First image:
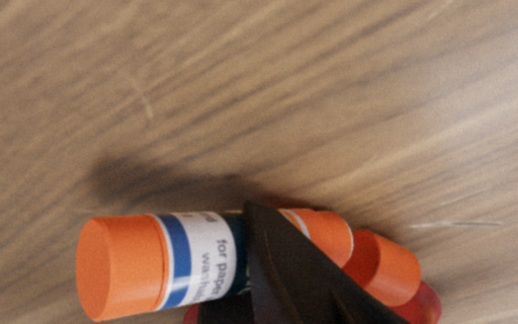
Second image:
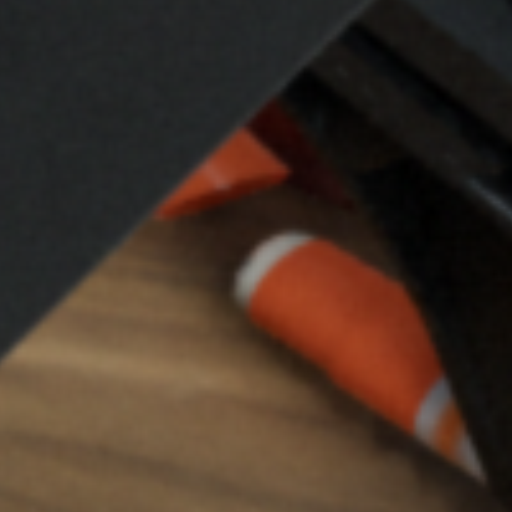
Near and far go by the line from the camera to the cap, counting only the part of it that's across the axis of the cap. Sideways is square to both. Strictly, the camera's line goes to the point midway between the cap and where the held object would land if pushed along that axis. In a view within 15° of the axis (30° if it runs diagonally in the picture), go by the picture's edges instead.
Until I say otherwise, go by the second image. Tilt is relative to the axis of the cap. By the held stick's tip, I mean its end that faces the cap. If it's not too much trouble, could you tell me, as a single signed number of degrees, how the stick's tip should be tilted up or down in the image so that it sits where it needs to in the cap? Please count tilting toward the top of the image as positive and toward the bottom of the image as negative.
+19°
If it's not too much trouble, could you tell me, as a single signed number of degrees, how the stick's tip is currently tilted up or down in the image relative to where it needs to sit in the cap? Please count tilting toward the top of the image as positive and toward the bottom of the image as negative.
-19°
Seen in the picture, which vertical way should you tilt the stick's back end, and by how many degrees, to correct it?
Down, 19°
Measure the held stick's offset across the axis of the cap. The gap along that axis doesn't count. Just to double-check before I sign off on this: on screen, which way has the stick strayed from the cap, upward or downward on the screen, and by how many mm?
Downward, 4 mm
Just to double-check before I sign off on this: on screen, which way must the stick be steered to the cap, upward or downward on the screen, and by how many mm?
Upward, 4 mm
